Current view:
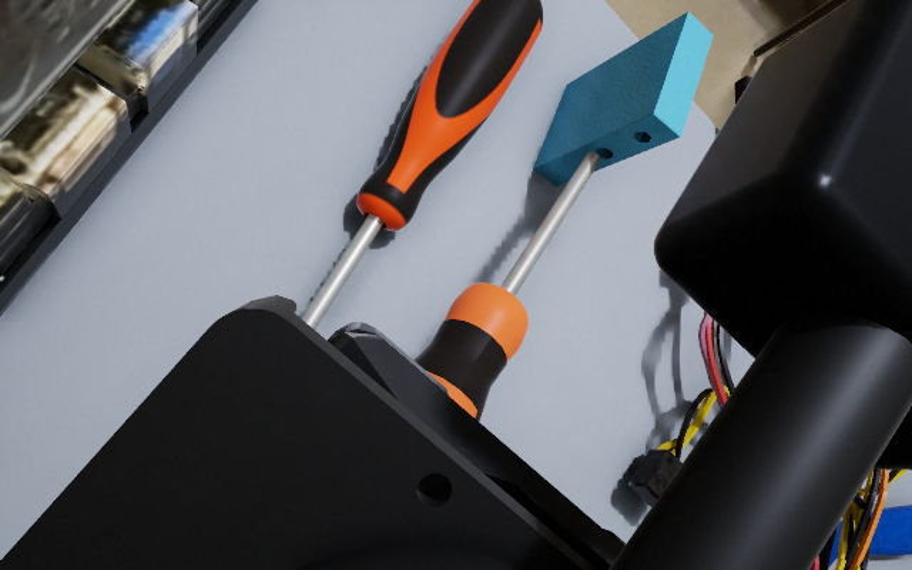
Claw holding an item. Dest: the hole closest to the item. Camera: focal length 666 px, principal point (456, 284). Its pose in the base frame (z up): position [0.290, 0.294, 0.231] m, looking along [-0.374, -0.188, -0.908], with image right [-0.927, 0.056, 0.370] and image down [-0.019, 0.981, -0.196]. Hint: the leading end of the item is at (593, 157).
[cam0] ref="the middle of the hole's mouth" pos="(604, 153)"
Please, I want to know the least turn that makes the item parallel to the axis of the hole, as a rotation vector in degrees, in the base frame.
[-8, 4, 13]
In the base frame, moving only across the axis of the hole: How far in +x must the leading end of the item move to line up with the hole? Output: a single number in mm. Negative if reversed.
-2.5
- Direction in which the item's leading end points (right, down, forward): [0.49, -0.70, 0.52]
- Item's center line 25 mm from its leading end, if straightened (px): (572, 213)
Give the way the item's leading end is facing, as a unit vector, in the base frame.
[-0.64, -0.76, -0.15]
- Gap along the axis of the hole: 2.9 mm
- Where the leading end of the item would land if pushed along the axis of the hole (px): (595, 151)
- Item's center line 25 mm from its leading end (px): (566, 200)
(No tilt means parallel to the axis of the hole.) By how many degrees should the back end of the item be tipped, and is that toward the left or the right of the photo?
9°, toward the right.
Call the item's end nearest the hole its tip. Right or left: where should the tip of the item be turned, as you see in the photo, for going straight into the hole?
left
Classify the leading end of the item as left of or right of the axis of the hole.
Left
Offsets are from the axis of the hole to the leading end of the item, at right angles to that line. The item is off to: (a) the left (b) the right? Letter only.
a
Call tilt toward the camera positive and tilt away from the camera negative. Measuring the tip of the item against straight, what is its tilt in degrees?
-14°
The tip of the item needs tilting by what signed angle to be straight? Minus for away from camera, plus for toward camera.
+14°
